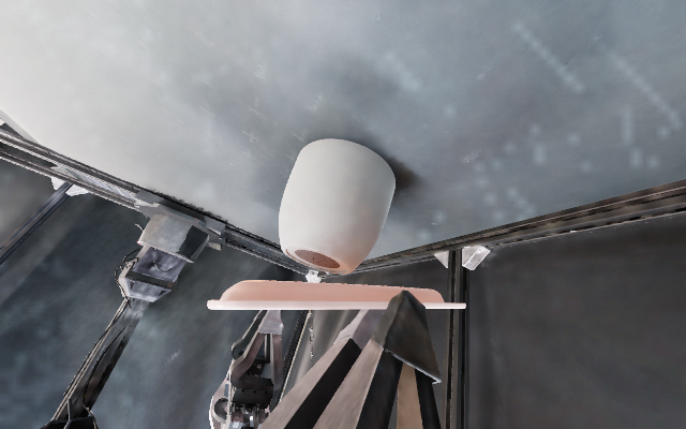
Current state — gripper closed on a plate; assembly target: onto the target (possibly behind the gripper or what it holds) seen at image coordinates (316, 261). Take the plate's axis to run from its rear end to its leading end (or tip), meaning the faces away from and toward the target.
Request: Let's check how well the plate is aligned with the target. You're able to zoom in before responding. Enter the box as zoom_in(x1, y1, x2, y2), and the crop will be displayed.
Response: zoom_in(110, 99, 440, 429)
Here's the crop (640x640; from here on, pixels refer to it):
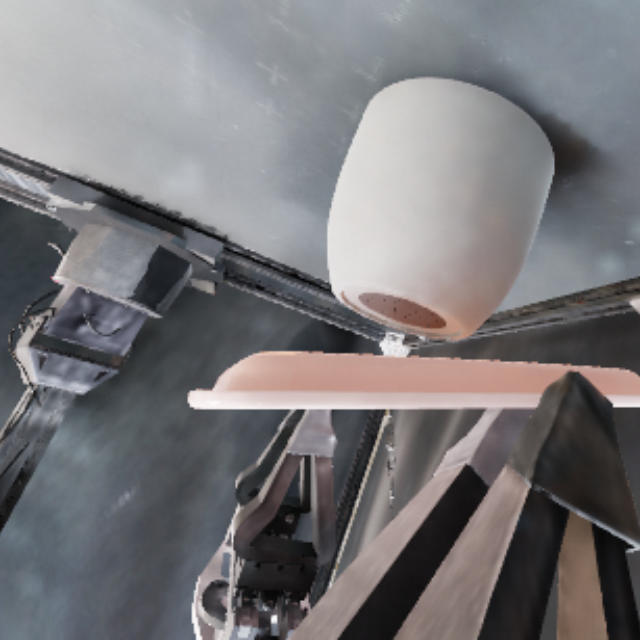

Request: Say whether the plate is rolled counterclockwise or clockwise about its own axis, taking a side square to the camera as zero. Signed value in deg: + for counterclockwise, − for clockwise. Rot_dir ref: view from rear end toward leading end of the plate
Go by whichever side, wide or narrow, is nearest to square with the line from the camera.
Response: -20

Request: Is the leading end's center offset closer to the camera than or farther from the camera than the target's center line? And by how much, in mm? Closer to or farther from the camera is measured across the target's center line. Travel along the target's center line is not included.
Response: Hard to tell from this view: somewhere between 28.0 mm closer and 10.0 mm closer. I'd look again from closer, or from another side.

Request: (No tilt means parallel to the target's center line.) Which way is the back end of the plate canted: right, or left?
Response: It's canted right.

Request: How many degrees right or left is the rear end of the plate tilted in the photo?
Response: 16° right.

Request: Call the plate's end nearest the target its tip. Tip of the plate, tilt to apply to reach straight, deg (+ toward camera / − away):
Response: -4°

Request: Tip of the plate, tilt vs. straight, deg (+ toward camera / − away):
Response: 4°
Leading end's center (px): (384, 372)
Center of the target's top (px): (400, 315)
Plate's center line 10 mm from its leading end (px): (382, 395)
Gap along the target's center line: 30.8 mm
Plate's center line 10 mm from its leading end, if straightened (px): (376, 394)
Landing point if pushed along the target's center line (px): (405, 309)
